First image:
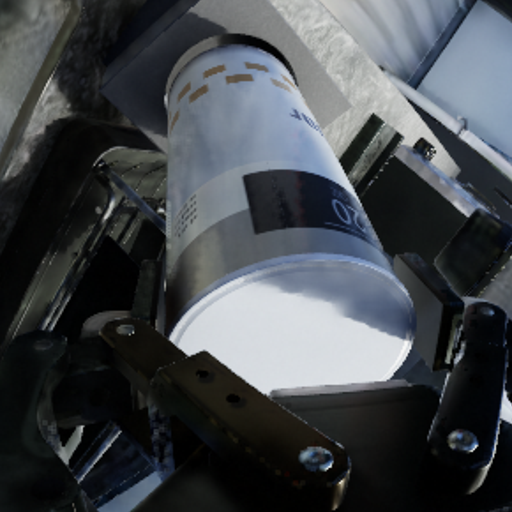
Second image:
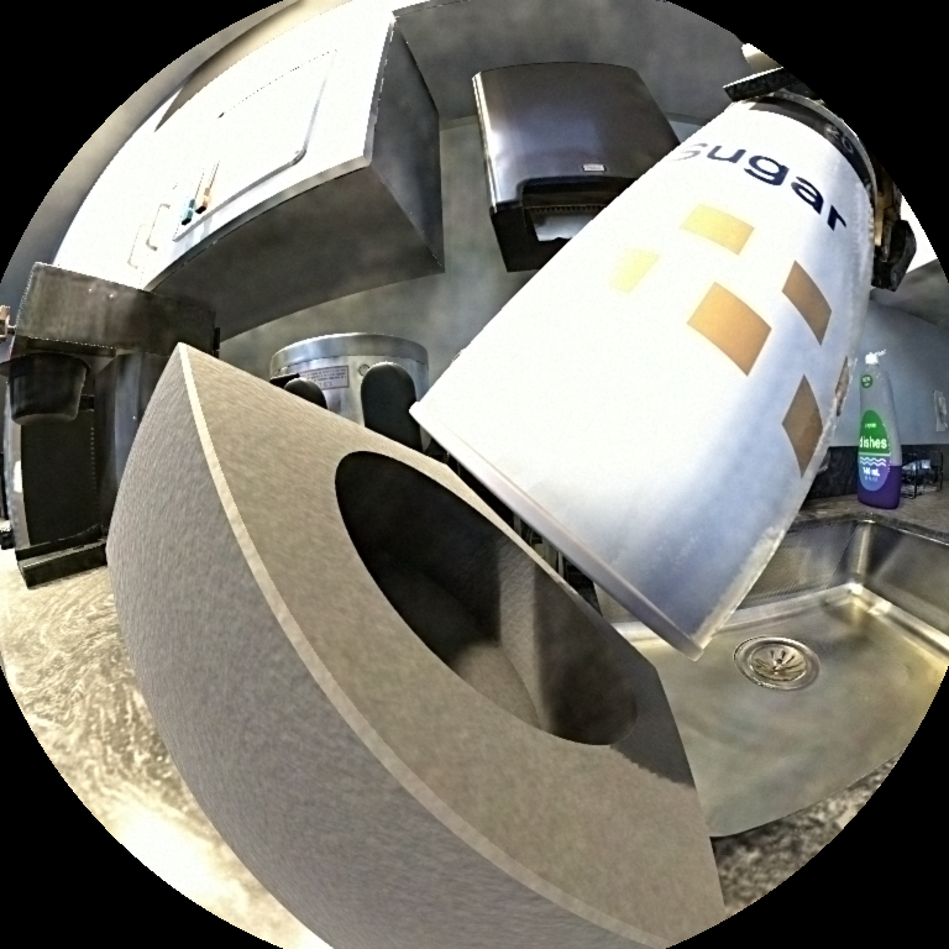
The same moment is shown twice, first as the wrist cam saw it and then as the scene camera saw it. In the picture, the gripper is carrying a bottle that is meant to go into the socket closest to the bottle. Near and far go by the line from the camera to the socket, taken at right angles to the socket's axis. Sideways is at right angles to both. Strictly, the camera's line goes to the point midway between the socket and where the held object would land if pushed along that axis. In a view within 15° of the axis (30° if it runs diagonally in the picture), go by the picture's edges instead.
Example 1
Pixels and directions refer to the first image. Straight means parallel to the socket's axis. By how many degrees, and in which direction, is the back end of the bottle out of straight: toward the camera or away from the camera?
3°, away from the camera
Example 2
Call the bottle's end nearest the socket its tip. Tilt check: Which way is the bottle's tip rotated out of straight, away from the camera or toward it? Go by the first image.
The tip is rotated 3° toward the camera.
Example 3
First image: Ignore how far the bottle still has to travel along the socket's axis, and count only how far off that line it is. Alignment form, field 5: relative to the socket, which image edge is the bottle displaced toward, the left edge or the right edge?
Left edge
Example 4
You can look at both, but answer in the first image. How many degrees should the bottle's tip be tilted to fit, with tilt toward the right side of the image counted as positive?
-2°
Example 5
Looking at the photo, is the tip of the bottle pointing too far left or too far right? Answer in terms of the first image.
It's pointing too far right.
